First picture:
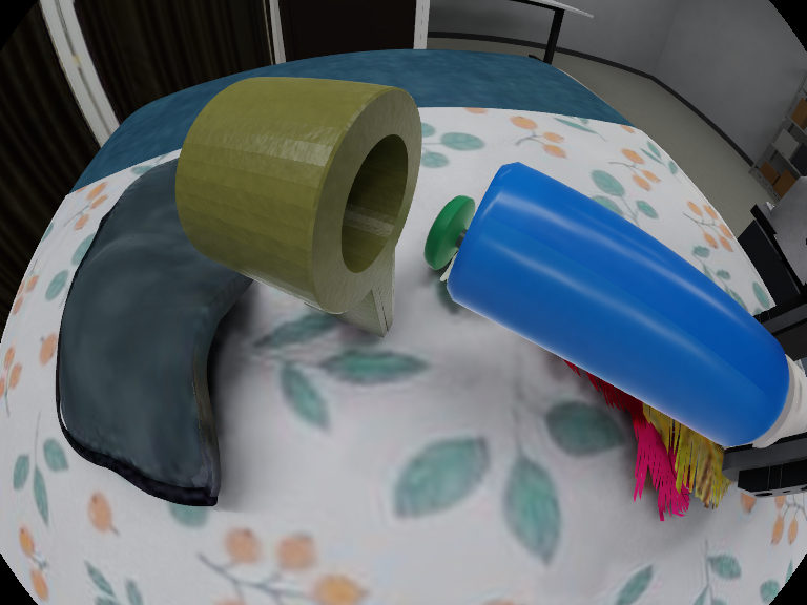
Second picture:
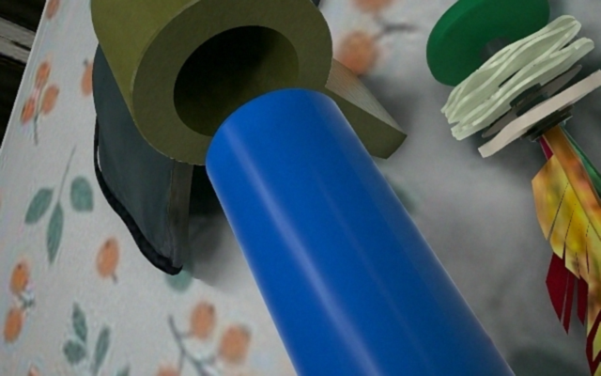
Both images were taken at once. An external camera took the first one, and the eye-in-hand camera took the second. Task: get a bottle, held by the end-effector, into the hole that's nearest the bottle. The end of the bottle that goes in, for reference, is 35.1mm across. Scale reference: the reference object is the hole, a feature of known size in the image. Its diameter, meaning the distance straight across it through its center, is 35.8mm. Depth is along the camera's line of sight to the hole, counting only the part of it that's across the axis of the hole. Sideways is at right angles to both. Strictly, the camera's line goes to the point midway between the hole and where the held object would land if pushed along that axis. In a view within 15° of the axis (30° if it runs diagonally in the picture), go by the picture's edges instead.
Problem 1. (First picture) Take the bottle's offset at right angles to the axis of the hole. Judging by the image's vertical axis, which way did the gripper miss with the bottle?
Up

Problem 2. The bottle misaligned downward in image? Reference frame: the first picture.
No

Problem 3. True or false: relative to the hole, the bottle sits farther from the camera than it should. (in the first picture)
False

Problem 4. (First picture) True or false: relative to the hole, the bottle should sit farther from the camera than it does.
True

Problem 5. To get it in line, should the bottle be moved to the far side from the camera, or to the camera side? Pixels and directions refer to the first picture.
To the far side from the camera, 1 mm.

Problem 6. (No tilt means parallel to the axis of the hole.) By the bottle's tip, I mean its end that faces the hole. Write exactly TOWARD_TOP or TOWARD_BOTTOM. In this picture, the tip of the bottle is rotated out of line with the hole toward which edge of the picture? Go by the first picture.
TOWARD_TOP

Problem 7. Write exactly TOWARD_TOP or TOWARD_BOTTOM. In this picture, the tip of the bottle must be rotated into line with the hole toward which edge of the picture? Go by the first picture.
TOWARD_BOTTOM
